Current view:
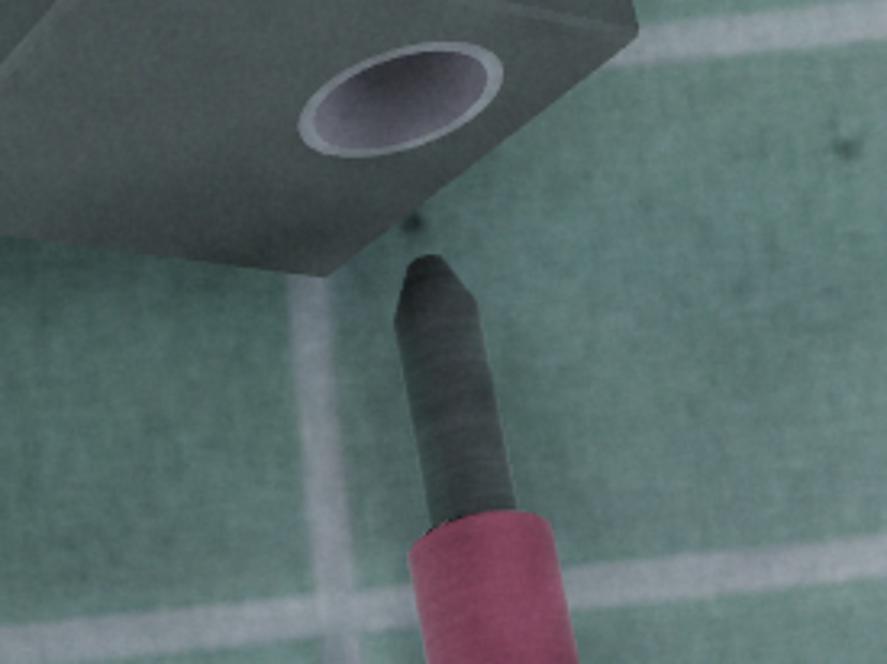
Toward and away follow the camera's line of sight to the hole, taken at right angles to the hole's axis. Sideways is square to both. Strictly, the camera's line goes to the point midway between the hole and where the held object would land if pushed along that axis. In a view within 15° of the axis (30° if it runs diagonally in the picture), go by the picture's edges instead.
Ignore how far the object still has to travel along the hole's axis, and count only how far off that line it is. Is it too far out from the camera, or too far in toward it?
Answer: Too far out from the camera, 10.0 mm.
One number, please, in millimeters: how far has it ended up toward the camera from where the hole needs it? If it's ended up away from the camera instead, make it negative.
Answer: -10.0 mm
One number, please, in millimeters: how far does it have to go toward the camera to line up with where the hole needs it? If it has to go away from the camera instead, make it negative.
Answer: +10.0 mm
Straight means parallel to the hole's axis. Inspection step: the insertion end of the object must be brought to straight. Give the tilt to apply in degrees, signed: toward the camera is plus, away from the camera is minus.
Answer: 6°
